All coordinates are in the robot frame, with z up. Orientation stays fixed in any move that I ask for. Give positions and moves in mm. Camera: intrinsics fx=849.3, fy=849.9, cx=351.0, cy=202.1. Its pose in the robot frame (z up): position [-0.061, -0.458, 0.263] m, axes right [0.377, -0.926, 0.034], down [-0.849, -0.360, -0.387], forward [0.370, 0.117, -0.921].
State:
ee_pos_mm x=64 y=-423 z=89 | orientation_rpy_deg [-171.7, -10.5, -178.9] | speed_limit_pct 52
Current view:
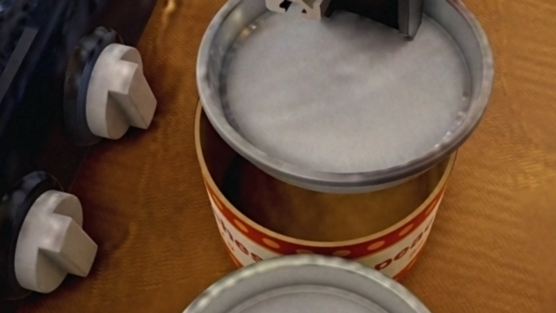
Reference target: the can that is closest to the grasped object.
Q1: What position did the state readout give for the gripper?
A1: x=64 y=-423 z=89
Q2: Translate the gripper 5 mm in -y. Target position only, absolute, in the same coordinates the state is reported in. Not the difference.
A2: x=64 y=-428 z=89
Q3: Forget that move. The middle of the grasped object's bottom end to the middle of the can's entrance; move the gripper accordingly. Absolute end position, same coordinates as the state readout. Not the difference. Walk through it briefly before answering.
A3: Now at x=64 y=-423 z=89
Move by x=-4 y=3 z=-14
x: 64 - 4 = 60
y: -423 + 3 = -420
z: 89 - 14 = 75
Answer: x=60 y=-420 z=75
